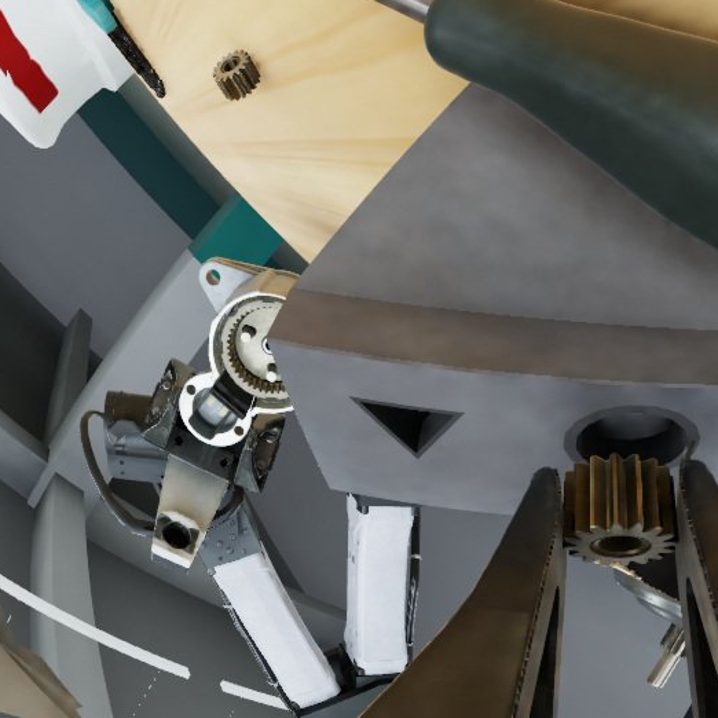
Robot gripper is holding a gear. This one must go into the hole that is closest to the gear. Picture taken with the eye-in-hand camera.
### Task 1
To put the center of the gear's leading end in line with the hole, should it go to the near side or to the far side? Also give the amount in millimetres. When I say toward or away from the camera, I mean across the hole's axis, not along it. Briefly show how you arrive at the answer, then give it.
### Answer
Leading end at (618, 479), hole at (631, 444)
Gap along the axis ≈ 8.4 mm
Pushed straight in, it lands at (616, 439)
Its miss has a component of 5.9 px to the near side
Scale that way ≈ 2.93 px/mm
Offset = 5.9 / 2.93 = 2.0 mm
=> far side, 2.0 mm

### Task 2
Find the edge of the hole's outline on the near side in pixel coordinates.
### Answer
(630, 412)

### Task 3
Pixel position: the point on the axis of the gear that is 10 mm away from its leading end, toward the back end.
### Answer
(619, 530)

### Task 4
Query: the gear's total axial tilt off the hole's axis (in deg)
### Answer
1°
